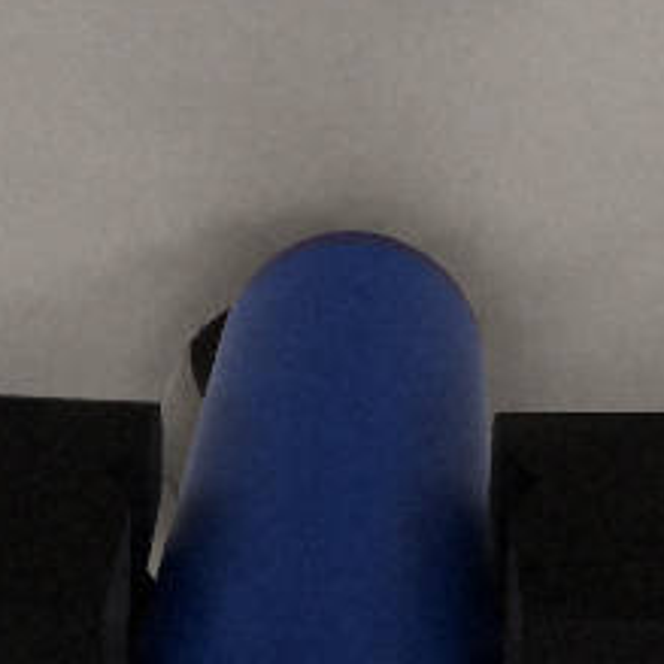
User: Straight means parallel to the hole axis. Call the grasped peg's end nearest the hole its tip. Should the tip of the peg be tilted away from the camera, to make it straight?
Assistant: Yes
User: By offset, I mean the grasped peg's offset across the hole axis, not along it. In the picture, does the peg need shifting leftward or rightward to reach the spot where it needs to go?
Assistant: It needs shifting leftward.
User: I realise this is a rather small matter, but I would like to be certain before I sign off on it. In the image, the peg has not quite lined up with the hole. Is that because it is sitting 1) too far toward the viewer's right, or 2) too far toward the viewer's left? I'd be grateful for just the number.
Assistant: 1
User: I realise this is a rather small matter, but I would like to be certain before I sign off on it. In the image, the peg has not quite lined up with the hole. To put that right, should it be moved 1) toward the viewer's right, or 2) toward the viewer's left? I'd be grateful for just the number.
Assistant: 2
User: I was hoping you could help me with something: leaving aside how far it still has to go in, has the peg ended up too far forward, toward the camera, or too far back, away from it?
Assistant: forward
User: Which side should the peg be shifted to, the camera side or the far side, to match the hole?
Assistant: The far side, 8.0 mm.
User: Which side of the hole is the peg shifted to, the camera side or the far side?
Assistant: The camera side, 8.0 mm.
